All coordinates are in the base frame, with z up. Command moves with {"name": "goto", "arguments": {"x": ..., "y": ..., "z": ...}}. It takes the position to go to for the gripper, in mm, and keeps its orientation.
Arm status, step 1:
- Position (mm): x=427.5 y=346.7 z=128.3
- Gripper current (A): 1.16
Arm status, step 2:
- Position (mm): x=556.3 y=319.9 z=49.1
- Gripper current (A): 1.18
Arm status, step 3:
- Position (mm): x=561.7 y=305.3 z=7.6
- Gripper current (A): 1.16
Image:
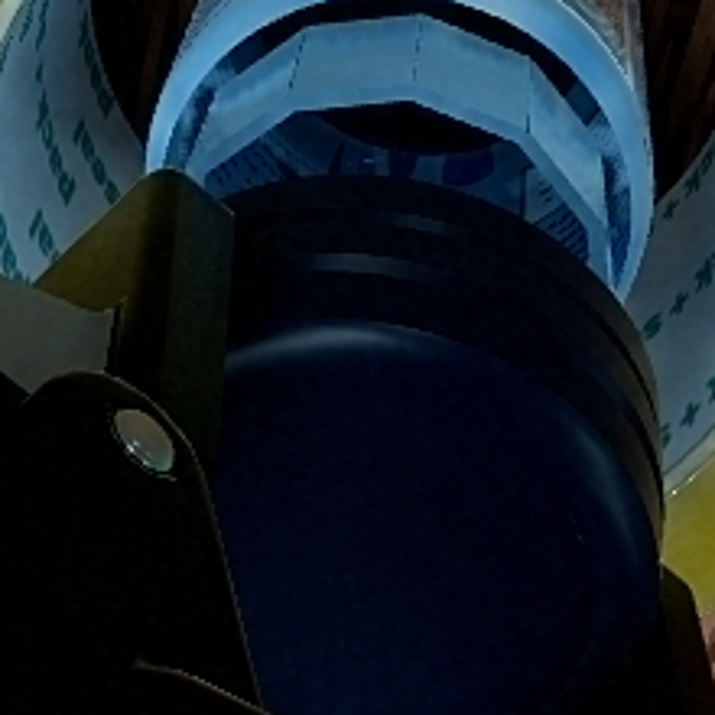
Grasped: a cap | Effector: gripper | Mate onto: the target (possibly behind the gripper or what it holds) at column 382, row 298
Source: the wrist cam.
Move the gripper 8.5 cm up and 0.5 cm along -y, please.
{"name": "goto", "arguments": {"x": 561.7, "y": 300.3, "z": 92.6}}

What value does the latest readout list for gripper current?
1.16 A

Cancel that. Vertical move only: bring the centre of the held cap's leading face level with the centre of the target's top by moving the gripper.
{"name": "goto", "arguments": {"x": 561.7, "y": 305.3, "z": -11.6}}
